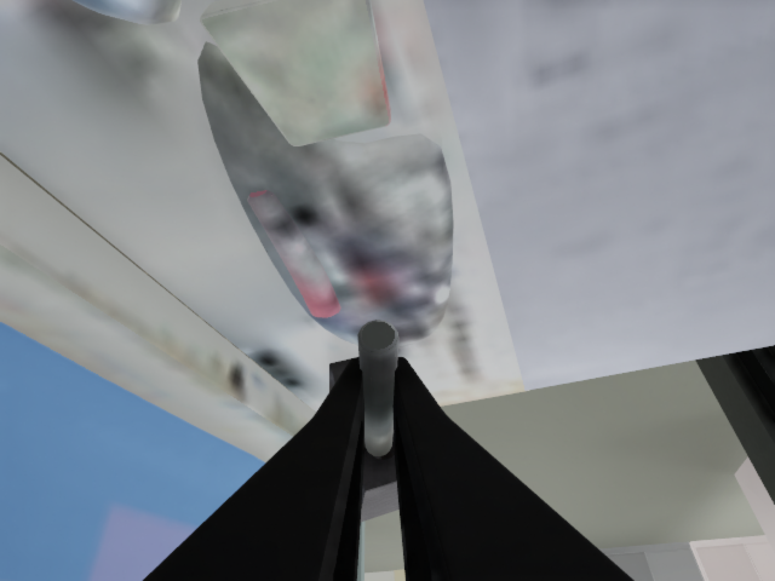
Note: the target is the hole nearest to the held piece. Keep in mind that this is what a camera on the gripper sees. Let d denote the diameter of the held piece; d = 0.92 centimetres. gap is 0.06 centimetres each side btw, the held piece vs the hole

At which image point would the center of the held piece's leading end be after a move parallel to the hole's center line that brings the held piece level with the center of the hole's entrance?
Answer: (378, 444)

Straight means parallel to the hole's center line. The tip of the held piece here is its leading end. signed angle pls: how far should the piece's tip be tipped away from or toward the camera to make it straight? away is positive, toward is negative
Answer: -2°

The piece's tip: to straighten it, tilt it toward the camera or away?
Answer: Toward, by 2°.

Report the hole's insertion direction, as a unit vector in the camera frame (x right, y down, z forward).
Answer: [-0.10, 0.64, 0.76]

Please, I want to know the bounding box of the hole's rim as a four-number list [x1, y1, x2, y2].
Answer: [367, 429, 398, 459]

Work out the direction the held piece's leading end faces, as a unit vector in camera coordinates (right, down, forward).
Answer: [-0.01, 0.64, 0.77]

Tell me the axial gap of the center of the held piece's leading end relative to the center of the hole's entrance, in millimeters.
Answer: 1

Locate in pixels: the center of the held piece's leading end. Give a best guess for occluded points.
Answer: (378, 443)

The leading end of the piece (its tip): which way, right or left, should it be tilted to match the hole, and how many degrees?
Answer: Left, 5°

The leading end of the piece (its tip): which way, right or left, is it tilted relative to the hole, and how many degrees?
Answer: Right, 5°

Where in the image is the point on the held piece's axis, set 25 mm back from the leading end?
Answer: (378, 412)

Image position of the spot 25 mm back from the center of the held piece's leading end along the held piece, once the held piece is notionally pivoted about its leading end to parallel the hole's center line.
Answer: (386, 411)

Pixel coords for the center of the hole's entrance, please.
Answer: (383, 444)
